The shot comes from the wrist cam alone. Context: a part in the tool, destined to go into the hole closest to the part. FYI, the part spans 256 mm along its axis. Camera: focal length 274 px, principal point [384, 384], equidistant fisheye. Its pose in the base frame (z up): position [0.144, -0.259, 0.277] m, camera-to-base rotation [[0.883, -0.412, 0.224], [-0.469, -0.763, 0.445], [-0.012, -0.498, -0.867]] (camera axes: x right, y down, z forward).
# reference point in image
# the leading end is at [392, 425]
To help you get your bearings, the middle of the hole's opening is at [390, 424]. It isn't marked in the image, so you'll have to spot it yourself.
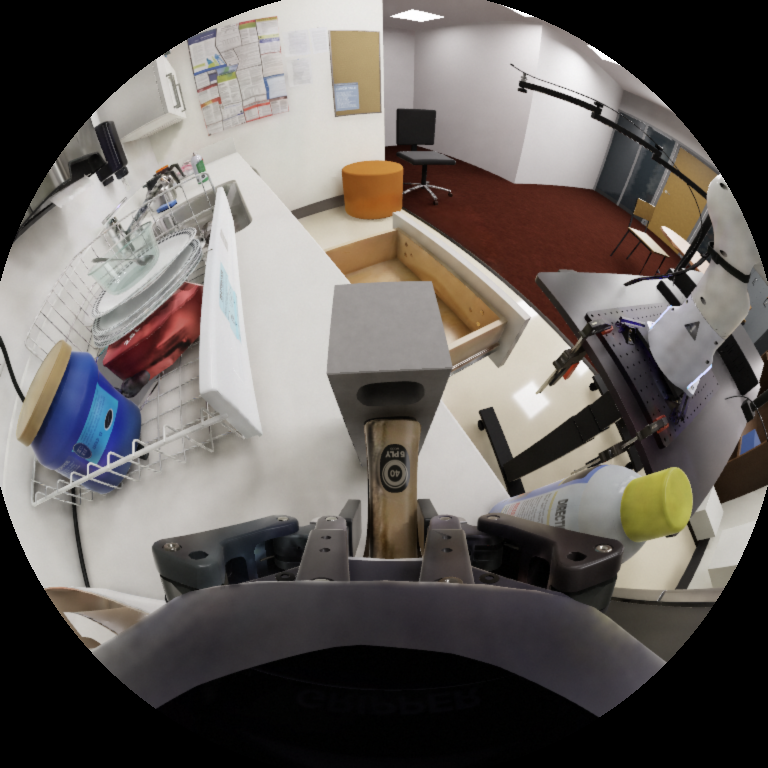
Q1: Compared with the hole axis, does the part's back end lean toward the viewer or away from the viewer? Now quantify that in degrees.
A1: 0 degrees
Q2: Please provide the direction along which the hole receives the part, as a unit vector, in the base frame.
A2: [0.42, 0.91, 0.00]
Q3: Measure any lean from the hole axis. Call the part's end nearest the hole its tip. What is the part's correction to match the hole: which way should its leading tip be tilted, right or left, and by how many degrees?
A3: Left, 4 degrees
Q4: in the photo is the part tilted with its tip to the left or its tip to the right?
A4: right
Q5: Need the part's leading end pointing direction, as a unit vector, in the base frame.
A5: [0.49, 0.87, 0.00]
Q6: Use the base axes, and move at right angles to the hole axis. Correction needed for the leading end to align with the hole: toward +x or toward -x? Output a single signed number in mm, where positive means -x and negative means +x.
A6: 1.0
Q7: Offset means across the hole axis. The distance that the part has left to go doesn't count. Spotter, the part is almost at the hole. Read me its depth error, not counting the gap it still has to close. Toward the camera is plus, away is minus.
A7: +11.1 mm
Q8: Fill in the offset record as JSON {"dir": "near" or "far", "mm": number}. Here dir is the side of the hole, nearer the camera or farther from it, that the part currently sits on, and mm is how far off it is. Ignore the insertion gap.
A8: {"dir": "near", "mm": 11.1}
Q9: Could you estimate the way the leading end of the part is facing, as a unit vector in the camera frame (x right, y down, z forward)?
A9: [0.02, -0.87, 0.50]
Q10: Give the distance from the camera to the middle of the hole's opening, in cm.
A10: 17.3 cm
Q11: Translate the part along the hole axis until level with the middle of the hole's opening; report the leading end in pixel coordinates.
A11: [392, 417]
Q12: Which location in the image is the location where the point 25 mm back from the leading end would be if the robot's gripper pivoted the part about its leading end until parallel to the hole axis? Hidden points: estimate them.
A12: [395, 466]
